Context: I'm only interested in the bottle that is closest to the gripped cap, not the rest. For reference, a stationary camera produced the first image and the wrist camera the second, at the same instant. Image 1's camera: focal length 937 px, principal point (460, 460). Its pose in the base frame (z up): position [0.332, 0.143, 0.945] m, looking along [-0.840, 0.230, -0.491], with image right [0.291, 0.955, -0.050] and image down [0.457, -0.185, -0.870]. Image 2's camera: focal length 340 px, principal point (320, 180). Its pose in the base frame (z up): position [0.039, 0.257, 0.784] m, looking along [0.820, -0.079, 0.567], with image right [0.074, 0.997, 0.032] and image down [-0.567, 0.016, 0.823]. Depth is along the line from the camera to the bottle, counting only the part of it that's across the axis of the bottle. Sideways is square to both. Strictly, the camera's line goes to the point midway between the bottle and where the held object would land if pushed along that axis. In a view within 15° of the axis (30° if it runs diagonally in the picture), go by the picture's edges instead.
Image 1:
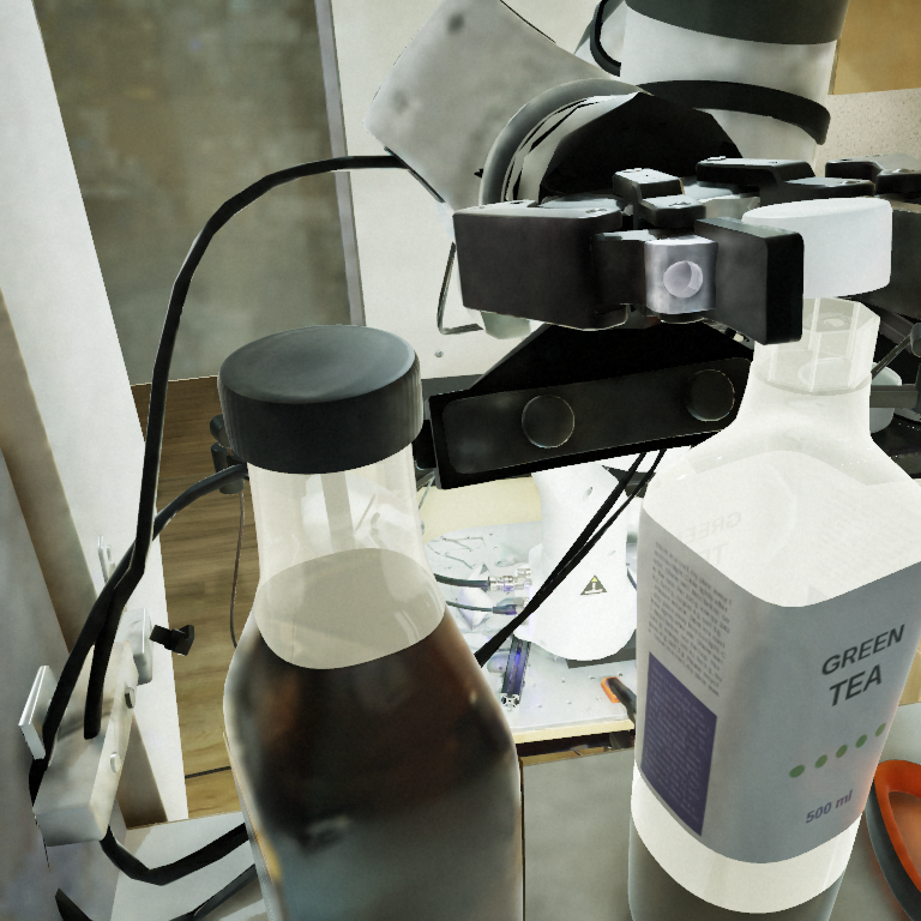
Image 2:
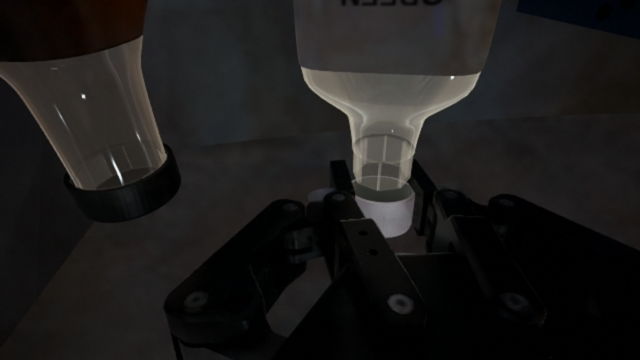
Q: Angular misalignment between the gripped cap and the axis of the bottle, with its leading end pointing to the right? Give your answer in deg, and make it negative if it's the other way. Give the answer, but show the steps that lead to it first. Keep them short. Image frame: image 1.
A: Leading end at (814, 285)
10 mm back along its center line: (814, 239)
If it were straight, that would be at (820, 240)
The difference has a component of 6.4 px to the left
At about 4.92 px/mm, that's 6.4 / 4.92 = 1.3 mm
Its back end leans asin(1.3 / 10) = 7° that way, so its leading end points to the right
So: 7
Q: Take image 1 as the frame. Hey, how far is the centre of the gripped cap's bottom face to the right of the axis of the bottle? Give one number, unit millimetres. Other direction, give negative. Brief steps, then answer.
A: Leading end at (814, 285), bottle at (818, 313)
Gap along the axis ≈ 5.6 mm
Pushed straight on, it lands at (810, 309)
Its miss has a component of 8.5 px to the left
Scale that way ≈ 4.79 px/mm
Offset = 8.5 / 4.79 = 1.8 mm
So: -1.8
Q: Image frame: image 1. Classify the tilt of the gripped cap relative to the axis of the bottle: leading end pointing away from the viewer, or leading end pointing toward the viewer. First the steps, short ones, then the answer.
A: If it were straight, the gripped cap would be seen about 71° from end-on
It's seen about 80° from end-on
Its back end leans 80 - 71 = 9° away from the viewer, so its leading end points toward the viewer
So: Toward
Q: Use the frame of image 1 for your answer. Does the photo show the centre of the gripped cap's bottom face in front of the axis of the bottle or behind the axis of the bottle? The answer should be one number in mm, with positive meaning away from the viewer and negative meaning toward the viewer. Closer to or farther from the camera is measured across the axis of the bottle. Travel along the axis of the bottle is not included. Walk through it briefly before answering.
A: Image 1: leading end at (814, 285), bottle at (818, 313)
Image 2: leading end at (380, 188), bottle at (381, 174)
Let g be the gap along the axis, d the offset away from image 1's camera, and s the offset to the right in image 1
s ≈ -1.8 mm
In image 1 it looks 6.0 mm out along the axis: 0.94 g + 0.35 d = 6.0
In image 2 it looks 0.3 mm across the axis (right is positive): 0.7 d + 0.71 s = 0.3
Solving: g = 5.5 mm, d = 2.3 mm
So: 2.3
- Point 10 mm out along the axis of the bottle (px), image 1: (825, 269)
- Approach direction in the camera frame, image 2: [-0.03, -0.82, -0.57]
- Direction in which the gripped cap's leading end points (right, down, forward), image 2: [0.00, -0.92, -0.40]
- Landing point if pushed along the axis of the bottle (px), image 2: (381, 178)
